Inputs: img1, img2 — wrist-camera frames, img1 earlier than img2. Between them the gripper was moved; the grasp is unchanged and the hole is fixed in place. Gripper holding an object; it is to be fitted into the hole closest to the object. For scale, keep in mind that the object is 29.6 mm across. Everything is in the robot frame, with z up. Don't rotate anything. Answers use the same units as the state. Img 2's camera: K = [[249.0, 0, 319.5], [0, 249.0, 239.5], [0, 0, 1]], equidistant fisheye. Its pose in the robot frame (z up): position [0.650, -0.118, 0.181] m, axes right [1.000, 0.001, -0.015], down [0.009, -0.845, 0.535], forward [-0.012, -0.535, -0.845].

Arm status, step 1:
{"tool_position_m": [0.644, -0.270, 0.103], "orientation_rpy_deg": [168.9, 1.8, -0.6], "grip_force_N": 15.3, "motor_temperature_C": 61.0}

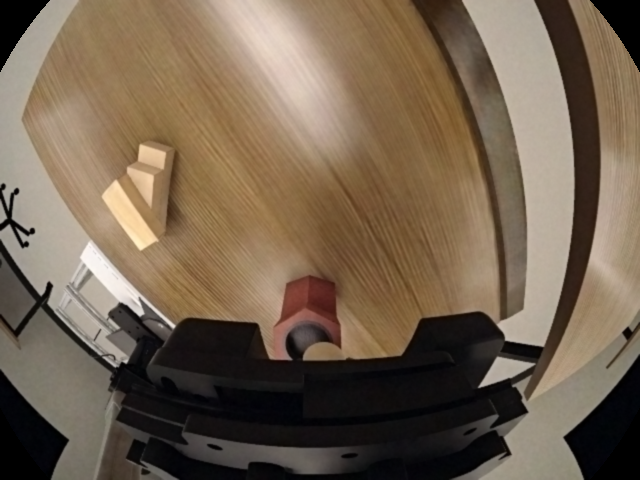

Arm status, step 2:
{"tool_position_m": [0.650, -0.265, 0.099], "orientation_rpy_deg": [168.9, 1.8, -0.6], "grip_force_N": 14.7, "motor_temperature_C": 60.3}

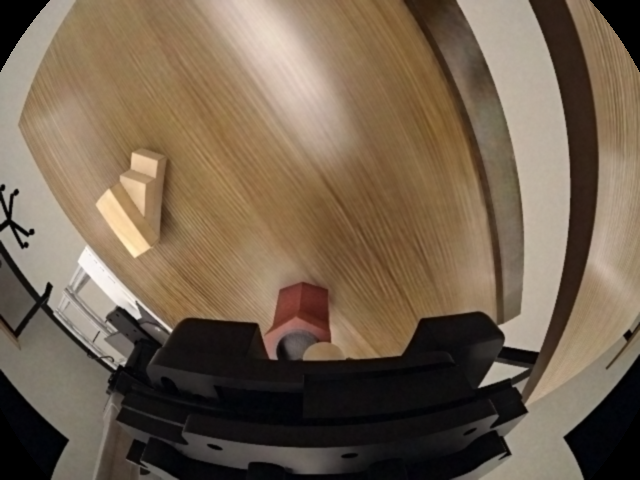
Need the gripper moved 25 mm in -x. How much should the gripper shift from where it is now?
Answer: [-0.025, 0.000, 0.000]
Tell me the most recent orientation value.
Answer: [168.9, 1.8, -0.6]
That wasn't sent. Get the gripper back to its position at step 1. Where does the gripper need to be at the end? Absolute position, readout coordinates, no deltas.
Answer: [0.644, -0.270, 0.103]
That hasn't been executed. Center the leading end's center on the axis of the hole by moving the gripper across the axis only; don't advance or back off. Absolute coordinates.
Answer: [0.632, -0.264, 0.099]
